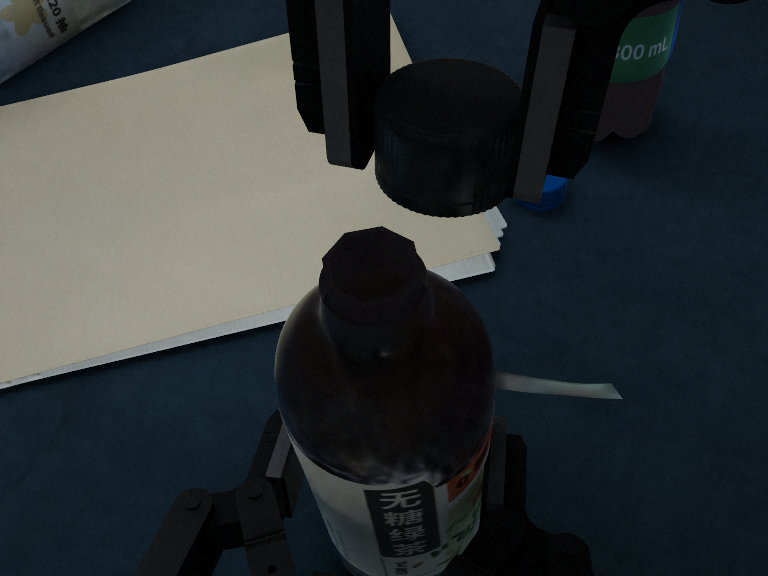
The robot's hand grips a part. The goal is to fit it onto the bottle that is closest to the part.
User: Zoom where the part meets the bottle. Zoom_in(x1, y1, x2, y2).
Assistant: zoom_in(340, 50, 730, 440)
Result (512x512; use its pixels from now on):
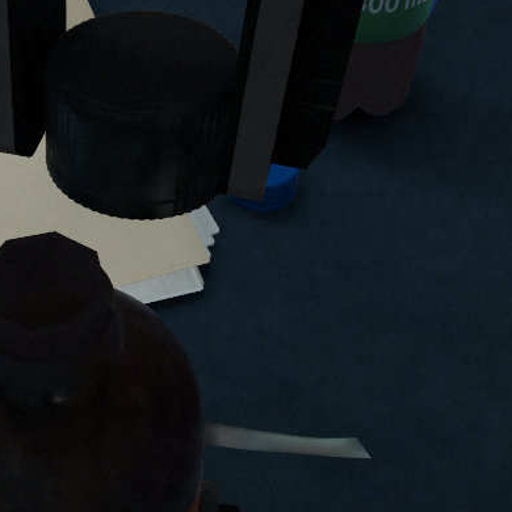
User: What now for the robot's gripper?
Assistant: Swing the part's tail end 3° left and 9° to the near side, pivoting on its lower end. Move the part 18 mm left and 2 mm to the near side. Then guide it straight on.
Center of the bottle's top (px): (41, 282)
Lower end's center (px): (138, 160)
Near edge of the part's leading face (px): (146, 221)
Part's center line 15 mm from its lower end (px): (143, 79)
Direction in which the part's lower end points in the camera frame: [0.00, 0.69, 0.72]
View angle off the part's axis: 53°
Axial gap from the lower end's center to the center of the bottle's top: 28 mm
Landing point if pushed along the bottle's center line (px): (138, 267)
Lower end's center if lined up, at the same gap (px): (28, 176)
